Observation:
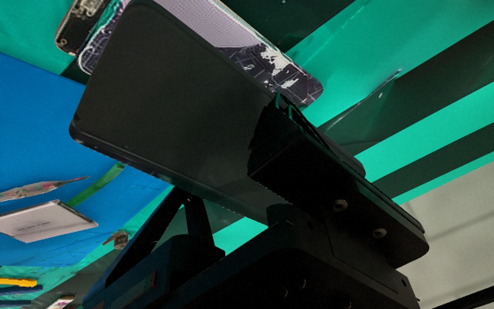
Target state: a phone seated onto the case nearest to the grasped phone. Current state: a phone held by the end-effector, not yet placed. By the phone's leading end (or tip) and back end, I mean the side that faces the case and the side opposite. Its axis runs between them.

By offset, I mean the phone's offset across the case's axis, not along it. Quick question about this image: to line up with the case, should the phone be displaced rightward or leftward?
It should be displaced rightward.
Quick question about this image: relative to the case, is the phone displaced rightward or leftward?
It's displaced leftward.
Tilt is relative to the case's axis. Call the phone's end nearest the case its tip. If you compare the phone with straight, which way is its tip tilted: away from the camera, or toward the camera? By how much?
Away from the camera, 11 degrees
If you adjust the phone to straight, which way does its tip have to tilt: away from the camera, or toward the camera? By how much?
Toward the camera, 11 degrees
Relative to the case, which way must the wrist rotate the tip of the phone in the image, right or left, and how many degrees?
Left, 7 degrees
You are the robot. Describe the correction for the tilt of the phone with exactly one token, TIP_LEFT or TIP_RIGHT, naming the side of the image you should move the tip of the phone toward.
TIP_LEFT
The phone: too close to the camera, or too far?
Too close
